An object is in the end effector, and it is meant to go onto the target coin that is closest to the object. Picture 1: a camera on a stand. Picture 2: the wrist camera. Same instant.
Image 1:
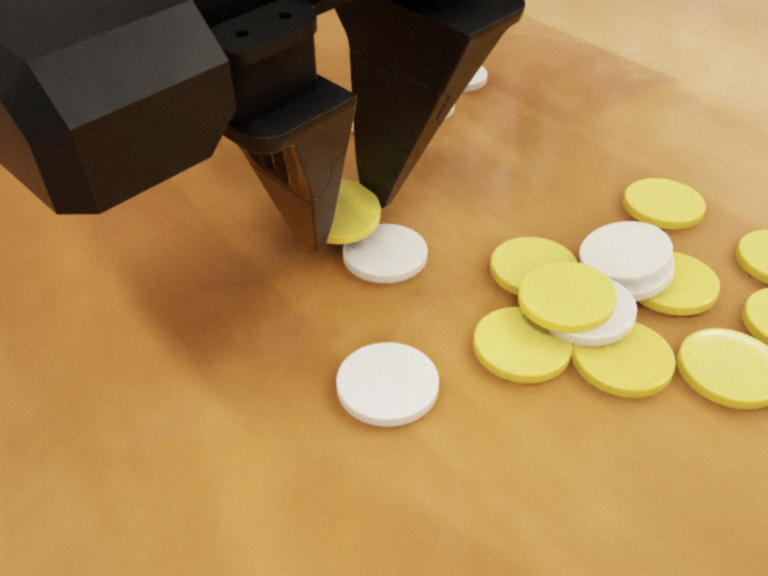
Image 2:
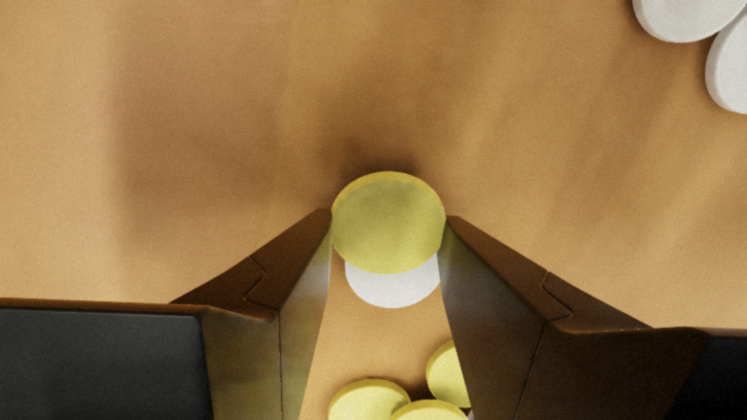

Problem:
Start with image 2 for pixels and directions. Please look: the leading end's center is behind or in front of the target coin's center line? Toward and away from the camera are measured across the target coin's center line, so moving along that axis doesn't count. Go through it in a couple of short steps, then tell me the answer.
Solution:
Image 2: leading end at (387, 221), target coin at (395, 267)
Image 1: leading end at (338, 214), target coin at (385, 248)
Let g be the gap along the axis, d the offset away from image 2's camera, and s the offset to the right in image 2
s ≈ 0.7 mm
In image 2 it looks -11.4 mm out along the axis: 0.53 g + 0.85 d = -11.4
In image 1 it looks 11.3 mm out along the axis: 0.79 g - 0.28 d + 0.55 s = 11.3
Solving: g = 7.4 mm, d = -18.0 mm
Final answer: in front

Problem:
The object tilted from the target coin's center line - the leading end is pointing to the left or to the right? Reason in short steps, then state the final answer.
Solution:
Leading end at (387, 221)
10 mm back along its center line: (388, 246)
If it were straight, that would be at (391, 240)
The difference has a component of 4.4 px to the left
At about 4.39 px/mm, that's 4.4 / 4.39 = 1.0 mm
Its rear end leans asin(1.0 / 10) = 6° that way, so its leading end points to the right
Final answer: right

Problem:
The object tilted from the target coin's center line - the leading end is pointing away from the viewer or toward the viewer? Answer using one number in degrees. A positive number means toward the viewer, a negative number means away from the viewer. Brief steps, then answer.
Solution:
If it were straight, the object would be seen about 26° from end-on
It's seen about 34° from end-on
Its rear end leans 34 - 26 = 8° away from the viewer, so its leading end points toward the viewer
Final answer: +8
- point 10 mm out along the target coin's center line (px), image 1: (385, 223)
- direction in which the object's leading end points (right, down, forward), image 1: [-0.06, 0.65, 0.76]
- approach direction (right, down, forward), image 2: [-0.08, -0.40, 0.91]
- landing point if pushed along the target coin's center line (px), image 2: (384, 209)
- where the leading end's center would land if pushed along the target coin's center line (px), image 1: (339, 232)

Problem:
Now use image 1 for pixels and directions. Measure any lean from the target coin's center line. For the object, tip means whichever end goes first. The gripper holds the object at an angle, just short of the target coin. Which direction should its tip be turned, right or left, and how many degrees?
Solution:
Right, 4 degrees

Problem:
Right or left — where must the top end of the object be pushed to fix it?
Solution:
It must be pushed to the left.
